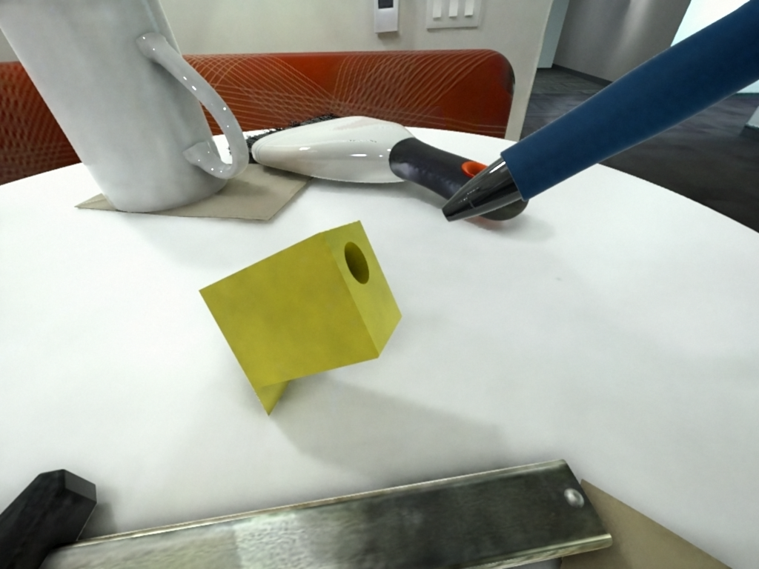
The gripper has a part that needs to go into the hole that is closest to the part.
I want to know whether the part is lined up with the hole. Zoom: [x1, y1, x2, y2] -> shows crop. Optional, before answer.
[310, 0, 700, 390]
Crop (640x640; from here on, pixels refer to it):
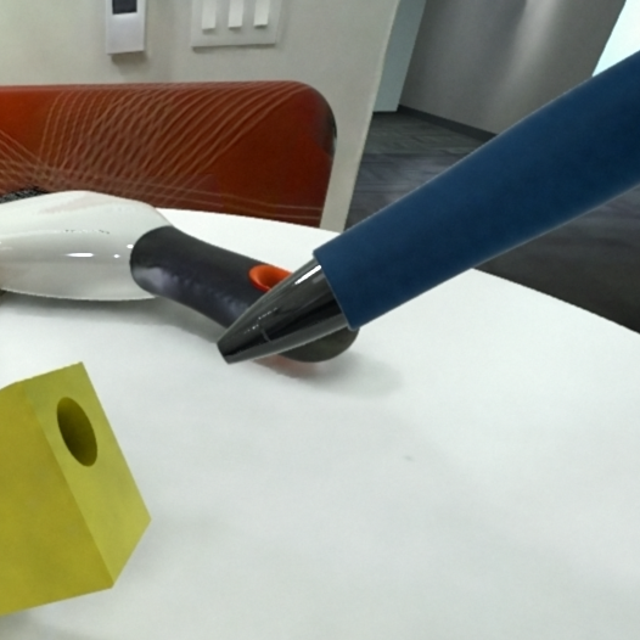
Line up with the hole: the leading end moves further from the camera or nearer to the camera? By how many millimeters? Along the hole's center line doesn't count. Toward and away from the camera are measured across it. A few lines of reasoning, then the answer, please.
Leading end at [222, 353], hole at [78, 431]
Gap along the axis ≈ 26.1 mm
Pushed straight in, it lands at [69, 417]
Its miss has a component of 2.7 px nearer to the camera
Scale that way ≈ 2.66 px/mm
Offset = 2.7 / 2.66 = 1.0 mm
Final answer: 1.0 mm further
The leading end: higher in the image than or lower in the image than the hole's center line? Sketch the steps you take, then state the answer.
Leading end at [222, 353], hole at [78, 431]
Gap along the axis ≈ 26.1 mm
Pushed straight in, it lands at [69, 417]
Its miss has a component of 16.3 px toward the top of the picture
Scale that way ≈ 6.15 px/mm
Offset = 16.3 / 6.15 = 2.7 mm
Final answer: Higher
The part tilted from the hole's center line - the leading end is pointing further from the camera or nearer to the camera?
Further
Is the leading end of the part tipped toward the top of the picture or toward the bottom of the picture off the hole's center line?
Down
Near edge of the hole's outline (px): [62, 438]
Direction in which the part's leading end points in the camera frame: [-0.80, 0.40, 0.45]
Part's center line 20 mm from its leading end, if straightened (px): [373, 289]
